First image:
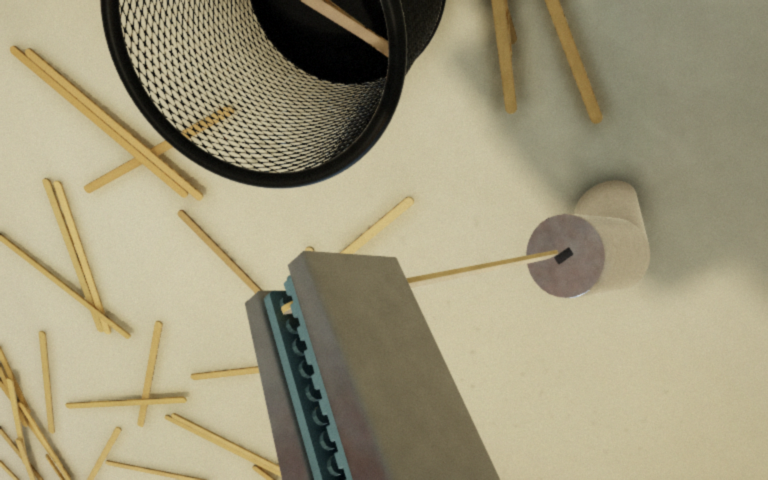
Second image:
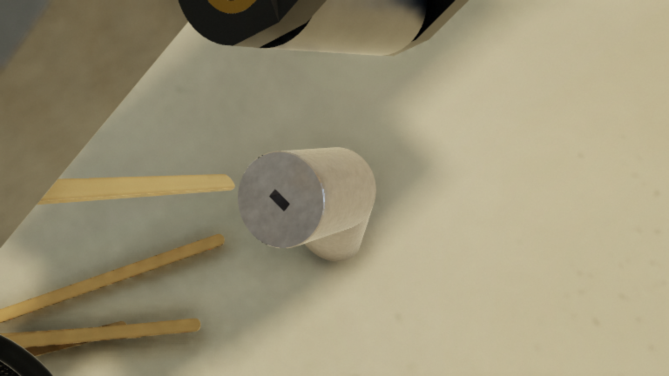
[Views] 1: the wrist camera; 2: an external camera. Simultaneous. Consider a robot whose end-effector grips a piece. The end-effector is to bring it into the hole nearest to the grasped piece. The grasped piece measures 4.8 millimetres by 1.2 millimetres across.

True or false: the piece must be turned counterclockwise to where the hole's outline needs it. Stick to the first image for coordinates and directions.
True
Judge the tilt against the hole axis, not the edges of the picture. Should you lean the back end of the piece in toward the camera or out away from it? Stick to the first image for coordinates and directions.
away
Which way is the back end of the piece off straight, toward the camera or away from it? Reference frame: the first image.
Toward the camera, by 2°.
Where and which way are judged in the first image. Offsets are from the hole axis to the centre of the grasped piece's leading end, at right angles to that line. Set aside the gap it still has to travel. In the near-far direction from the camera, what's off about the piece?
It's too near the camera.
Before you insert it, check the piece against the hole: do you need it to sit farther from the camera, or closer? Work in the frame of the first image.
Farther
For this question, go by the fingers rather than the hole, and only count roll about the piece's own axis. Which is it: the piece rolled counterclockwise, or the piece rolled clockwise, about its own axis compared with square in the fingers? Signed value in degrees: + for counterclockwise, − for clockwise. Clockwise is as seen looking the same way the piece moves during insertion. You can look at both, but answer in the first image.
-4
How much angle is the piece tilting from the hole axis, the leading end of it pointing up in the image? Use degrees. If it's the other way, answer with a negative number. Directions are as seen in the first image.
4
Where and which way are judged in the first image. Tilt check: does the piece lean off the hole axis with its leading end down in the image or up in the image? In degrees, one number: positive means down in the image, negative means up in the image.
-4
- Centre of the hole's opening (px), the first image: [563, 255]
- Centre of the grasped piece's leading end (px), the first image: [553, 254]
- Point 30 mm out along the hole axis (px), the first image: [521, 257]
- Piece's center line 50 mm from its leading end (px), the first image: [468, 271]
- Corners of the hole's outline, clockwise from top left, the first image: [553, 257], [568, 246], [573, 254], [558, 264]
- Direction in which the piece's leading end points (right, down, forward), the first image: [0.63, -0.07, 0.77]
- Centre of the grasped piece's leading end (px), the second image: [231, 181]
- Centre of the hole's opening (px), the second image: [279, 200]
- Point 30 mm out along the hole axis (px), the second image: [226, 210]
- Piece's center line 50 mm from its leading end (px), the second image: [118, 187]
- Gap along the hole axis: 23.1 mm
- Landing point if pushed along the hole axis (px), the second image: [271, 176]
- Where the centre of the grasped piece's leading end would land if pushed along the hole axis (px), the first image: [584, 253]
